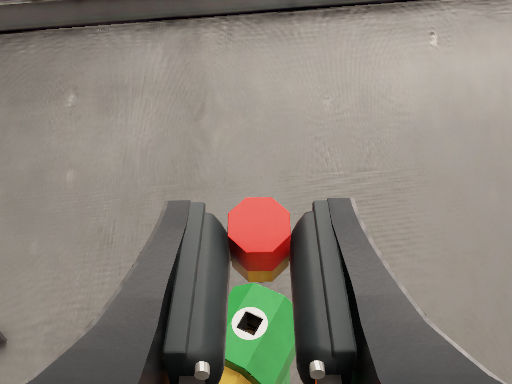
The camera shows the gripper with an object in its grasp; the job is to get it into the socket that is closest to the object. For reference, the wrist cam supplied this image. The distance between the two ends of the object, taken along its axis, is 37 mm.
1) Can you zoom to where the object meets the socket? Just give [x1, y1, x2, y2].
[160, 190, 340, 370]
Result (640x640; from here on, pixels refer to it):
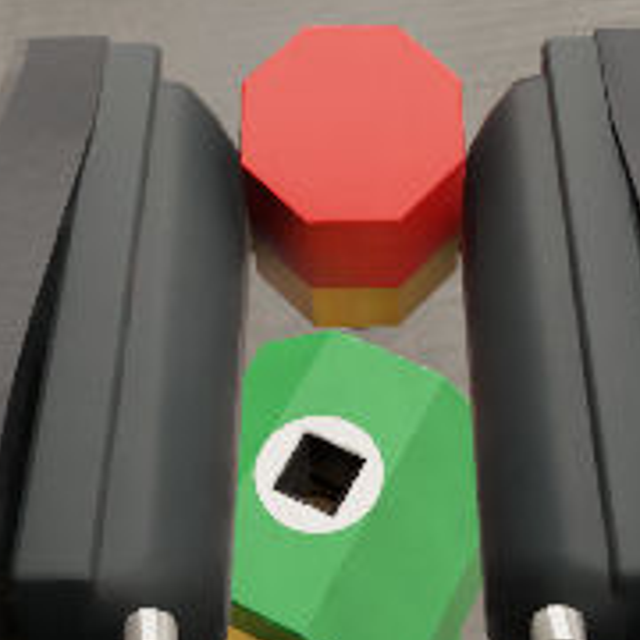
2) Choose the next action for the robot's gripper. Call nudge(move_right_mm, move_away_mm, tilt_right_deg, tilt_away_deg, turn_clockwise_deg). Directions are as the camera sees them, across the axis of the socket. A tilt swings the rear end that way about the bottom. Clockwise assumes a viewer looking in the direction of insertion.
nudge(-5.0, 0.8, 0, 12, 0)
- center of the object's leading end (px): (359, 311)
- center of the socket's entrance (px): (319, 472)
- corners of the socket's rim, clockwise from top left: (306, 433), (363, 459), (332, 513), (274, 486)
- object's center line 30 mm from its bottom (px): (353, 162)
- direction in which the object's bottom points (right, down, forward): [0.02, 0.52, 0.86]
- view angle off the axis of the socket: 28°
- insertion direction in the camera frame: [0.04, 0.68, 0.73]
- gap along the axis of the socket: 30 mm
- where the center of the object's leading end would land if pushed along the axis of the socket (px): (368, 476)
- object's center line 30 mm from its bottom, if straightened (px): (348, 95)
